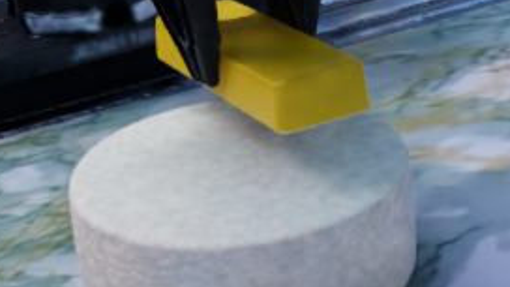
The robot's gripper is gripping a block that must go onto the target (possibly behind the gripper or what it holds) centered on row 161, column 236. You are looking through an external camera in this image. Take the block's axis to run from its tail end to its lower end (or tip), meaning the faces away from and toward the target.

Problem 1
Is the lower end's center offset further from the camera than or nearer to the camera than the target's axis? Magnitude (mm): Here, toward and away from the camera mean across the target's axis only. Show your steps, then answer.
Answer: Lower end at (255, 82), target at (236, 161)
Gap along the axis ≈ 14.6 mm
Pushed straight on, it lands at (260, 124)
Its miss has a component of 33.8 px further from the camera
Scale that way ≈ 1.37 px/mm
Offset = 33.8 / 1.37 = 24.7 mm
Final answer: Further, 24.7 mm

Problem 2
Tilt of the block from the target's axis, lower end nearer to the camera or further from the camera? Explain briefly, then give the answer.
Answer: If it were straight, the block would be seen about 68° from end-on
It's seen about 71° from end-on
Its tail end leans 71 - 68 = 3° further from the camera, so its lower end points nearer to the camera
Final answer: Nearer
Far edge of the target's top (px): (230, 96)
